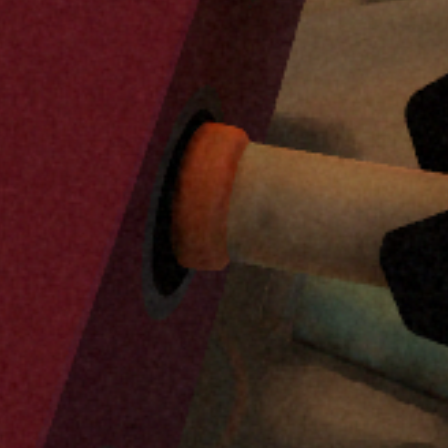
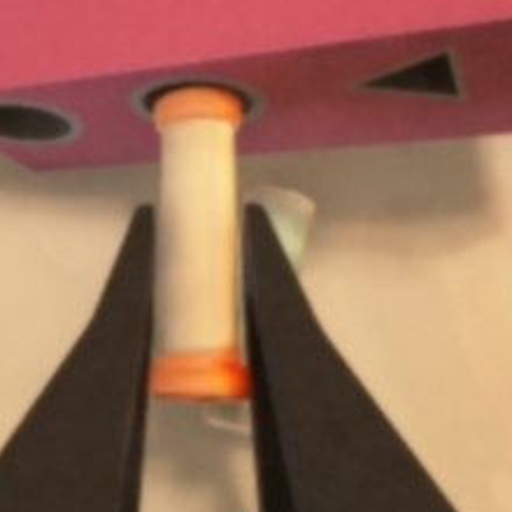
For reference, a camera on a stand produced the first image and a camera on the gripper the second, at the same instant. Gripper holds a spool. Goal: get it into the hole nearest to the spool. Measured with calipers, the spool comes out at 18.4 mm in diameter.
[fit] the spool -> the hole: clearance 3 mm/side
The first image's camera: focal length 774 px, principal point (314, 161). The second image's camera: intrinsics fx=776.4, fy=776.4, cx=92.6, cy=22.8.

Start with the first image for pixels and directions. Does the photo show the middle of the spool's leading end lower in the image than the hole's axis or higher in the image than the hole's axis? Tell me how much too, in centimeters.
0.13 cm higher
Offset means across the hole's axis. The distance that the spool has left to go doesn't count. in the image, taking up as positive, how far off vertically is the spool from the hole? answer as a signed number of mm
+1.3 mm
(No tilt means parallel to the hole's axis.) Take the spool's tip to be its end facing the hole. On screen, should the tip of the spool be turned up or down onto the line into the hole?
up
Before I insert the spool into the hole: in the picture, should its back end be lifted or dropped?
Dropped
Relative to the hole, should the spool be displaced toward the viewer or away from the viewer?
Away from the viewer
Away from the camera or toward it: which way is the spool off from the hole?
toward
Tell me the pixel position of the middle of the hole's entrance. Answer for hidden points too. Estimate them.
(187, 202)
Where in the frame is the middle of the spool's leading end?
(190, 193)
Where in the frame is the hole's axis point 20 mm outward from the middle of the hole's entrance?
(339, 234)
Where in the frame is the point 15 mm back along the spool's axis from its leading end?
(306, 211)
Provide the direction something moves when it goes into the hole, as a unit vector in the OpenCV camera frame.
[-0.97, -0.19, 0.13]
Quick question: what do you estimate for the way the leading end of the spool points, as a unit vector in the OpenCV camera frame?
[-0.98, -0.15, 0.13]
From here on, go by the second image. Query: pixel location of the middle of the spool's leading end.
(197, 102)
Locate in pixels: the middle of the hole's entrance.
(197, 104)
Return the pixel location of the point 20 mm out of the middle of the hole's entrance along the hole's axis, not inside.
(195, 193)
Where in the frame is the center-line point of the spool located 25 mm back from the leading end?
(198, 216)
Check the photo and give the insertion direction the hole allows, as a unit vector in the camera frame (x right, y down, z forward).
[0.08, -0.88, 0.47]
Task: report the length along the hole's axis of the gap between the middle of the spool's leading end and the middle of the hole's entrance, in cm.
0.06
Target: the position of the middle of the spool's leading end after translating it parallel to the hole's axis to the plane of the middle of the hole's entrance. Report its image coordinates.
(197, 100)
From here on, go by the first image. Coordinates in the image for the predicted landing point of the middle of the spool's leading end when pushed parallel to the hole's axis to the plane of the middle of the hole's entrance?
(186, 192)
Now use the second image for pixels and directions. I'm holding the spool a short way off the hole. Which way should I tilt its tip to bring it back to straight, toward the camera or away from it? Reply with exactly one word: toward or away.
toward
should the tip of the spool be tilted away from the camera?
no
